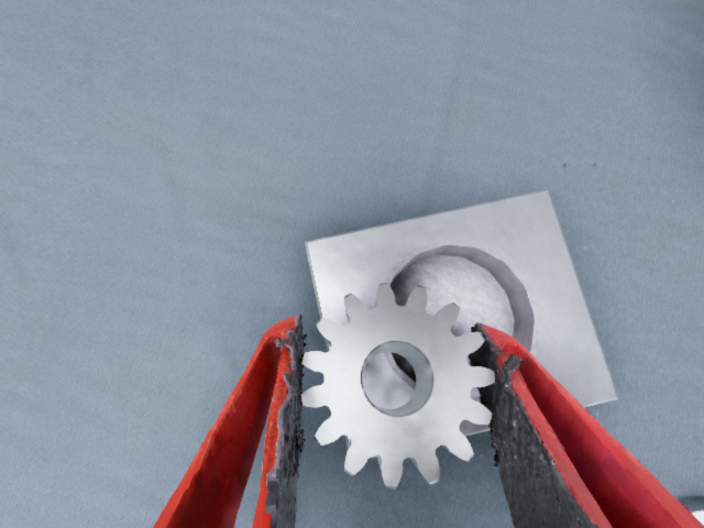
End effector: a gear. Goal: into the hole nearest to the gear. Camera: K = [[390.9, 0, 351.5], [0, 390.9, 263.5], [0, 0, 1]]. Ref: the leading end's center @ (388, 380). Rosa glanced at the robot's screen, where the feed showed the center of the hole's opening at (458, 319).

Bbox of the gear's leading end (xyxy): [312, 304, 465, 464]
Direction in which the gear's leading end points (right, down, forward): [0.02, 0.30, 0.95]
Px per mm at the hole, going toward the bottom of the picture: 3.3
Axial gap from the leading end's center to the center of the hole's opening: 10.2 mm
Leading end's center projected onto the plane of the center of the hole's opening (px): (385, 376)
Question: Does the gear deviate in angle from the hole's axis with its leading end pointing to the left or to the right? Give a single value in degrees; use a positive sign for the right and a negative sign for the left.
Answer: +1
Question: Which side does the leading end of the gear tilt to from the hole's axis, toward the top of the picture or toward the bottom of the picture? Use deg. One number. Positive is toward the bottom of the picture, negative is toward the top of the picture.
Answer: +7
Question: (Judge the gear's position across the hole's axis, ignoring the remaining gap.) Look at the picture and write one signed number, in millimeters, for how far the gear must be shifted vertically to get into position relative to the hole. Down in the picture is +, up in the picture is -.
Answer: -17.2 mm
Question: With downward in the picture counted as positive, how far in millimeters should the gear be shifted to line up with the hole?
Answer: -17.2 mm
